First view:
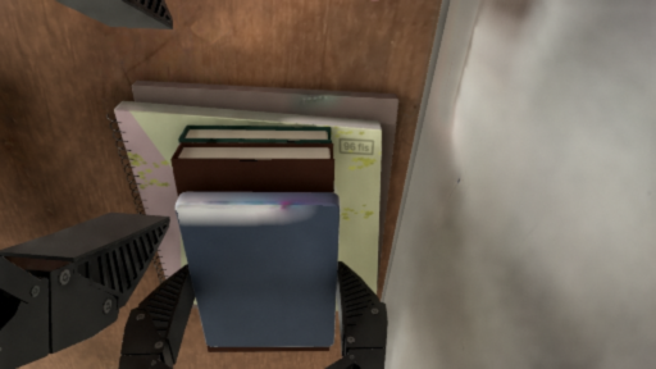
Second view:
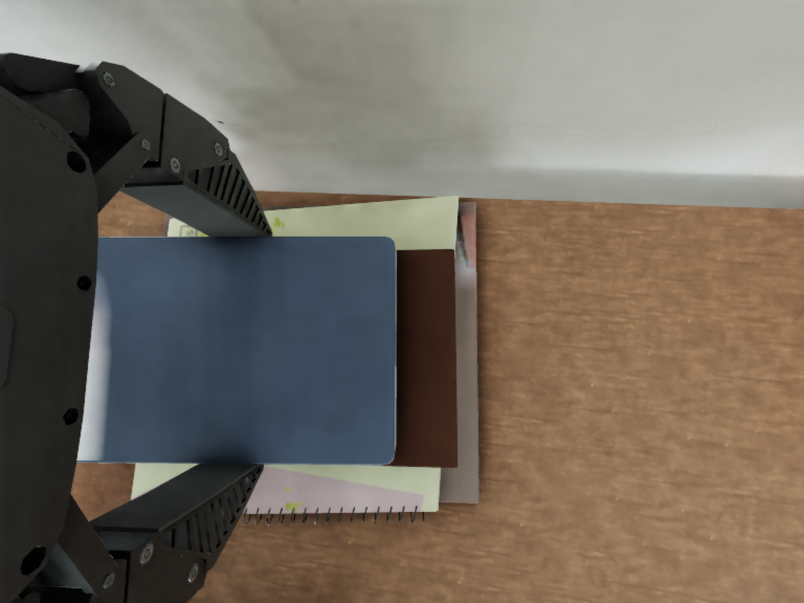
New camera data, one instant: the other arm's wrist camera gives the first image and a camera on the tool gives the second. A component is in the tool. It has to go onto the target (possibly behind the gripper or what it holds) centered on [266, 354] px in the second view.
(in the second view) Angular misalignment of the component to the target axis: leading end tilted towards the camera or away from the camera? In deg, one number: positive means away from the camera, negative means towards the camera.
4
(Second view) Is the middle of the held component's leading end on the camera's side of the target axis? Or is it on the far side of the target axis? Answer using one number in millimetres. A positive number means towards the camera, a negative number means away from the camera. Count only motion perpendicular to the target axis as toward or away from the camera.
-6.5
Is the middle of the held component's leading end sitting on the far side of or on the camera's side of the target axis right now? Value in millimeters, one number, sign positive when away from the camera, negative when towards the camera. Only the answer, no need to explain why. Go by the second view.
6.5
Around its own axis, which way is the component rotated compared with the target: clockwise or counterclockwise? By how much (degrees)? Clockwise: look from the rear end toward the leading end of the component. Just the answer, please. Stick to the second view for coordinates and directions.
0 degrees
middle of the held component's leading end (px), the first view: (266, 271)
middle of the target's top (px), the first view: (262, 270)
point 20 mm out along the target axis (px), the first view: (259, 289)
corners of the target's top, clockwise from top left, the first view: (169, 158), (335, 158), (330, 352), (207, 353)
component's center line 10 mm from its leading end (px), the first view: (265, 282)
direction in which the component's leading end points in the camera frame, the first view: [-0.02, -0.58, 0.81]
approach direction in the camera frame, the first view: [-0.02, -0.53, 0.85]
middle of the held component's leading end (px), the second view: (244, 346)
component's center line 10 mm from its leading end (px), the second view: (235, 346)
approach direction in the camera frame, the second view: [0.08, 0.10, 0.99]
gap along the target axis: 9.3 mm
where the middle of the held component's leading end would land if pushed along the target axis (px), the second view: (253, 345)
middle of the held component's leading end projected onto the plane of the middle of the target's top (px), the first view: (267, 263)
